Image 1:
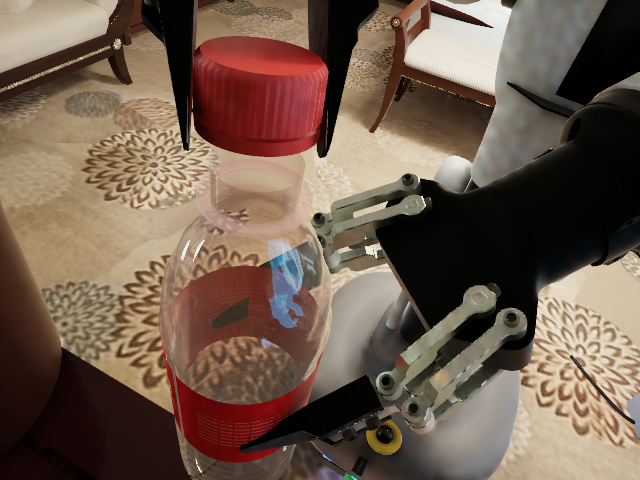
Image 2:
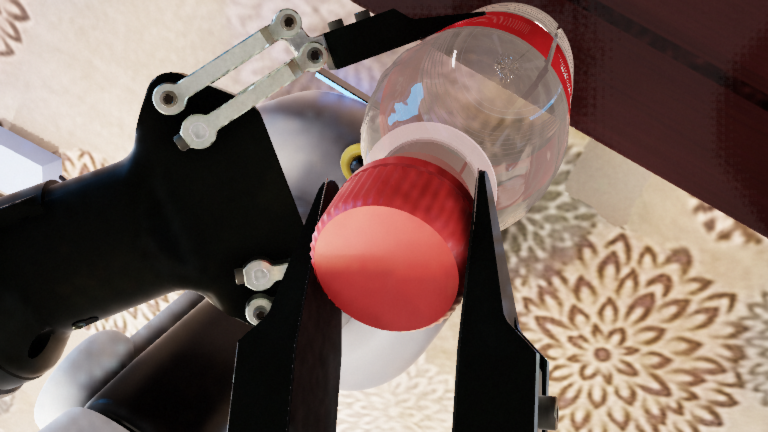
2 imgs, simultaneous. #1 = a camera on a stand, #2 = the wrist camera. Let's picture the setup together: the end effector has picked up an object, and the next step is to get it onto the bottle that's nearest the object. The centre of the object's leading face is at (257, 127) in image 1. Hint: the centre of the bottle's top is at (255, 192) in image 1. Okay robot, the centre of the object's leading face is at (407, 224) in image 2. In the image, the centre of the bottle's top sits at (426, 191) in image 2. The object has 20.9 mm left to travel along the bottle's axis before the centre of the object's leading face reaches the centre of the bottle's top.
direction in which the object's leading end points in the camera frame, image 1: [-0.15, 0.78, 0.60]
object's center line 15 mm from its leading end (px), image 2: (388, 264)
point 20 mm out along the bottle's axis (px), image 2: (404, 223)

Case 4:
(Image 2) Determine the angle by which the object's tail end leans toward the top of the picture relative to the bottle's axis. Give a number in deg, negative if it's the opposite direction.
-7

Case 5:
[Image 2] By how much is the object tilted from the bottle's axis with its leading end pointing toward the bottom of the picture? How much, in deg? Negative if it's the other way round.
-7
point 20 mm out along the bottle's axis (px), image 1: (260, 130)
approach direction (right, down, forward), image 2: [0.28, -0.36, 0.89]
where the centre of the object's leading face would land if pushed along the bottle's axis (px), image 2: (429, 191)
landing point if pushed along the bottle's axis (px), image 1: (252, 192)
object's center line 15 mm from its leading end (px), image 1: (262, 65)
